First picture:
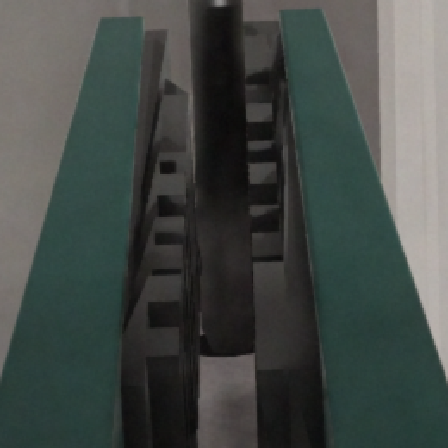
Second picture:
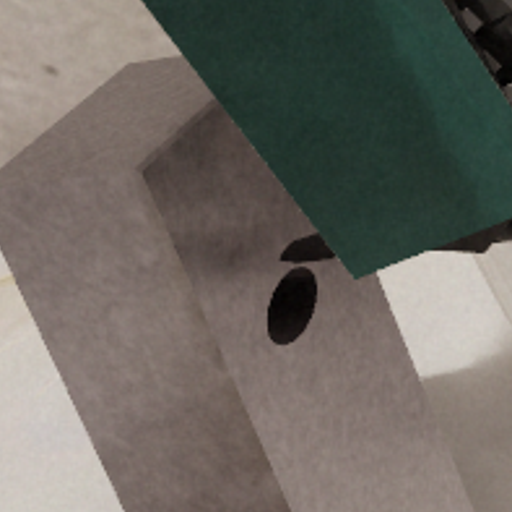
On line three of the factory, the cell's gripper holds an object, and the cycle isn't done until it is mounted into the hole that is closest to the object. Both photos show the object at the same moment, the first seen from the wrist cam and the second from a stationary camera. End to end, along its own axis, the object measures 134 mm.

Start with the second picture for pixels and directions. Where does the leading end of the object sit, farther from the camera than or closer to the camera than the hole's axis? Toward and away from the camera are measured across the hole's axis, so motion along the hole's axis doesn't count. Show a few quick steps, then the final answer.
The second picture: leading end at (288, 250), hole at (292, 305)
The first picture: leading end at (232, 351), hole at (233, 342)
Let g be the gap along the axis, d the offset away from the second picture's camera, and s the offset downward in the second picture
s ≈ -5.6 mm
In the second picture it looks 0.2 mm out along the axis: 0.81 g + 0.58 d + 0.01 s = 0.2
In the first picture it looks -0.2 mm across the axis (right is positive): -0.88 d + 0.48 s = -0.2
Solving: g = 2.3 mm, d = -2.8 mm
Answer: Closer
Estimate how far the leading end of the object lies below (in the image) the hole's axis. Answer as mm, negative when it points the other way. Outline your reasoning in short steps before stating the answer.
Leading end at (288, 250), hole at (292, 305)
Gap along the axis ≈ 2.4 mm
Pushed straight in, it lands at (269, 252)
Its miss has a component of 55.3 px up in the image
Scale that way ≈ 9.84 px/mm
Offset = 55.3 / 9.84 = 5.6 mm
Answer: -5.6
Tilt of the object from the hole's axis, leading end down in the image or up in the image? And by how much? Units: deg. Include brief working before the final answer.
Leading end at (288, 250)
10 mm back along its center line: (370, 239)
If it were straight, that would be at (371, 240)
The difference has a component of 1.6 px up in the image
At about 10.07 px/mm, that's 1.6 / 10.07 = 0.2 mm
Its rear end leans asin(0.2 / 10) = 1° that way, so its leading end points down in the image
Answer: Down, 1°
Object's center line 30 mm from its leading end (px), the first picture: (218, 69)
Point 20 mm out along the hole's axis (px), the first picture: (224, 166)
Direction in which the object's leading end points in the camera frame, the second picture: [-0.91, 0.11, 0.39]
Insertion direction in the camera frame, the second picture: [-0.92, 0.10, 0.38]
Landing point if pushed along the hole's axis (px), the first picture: (233, 371)
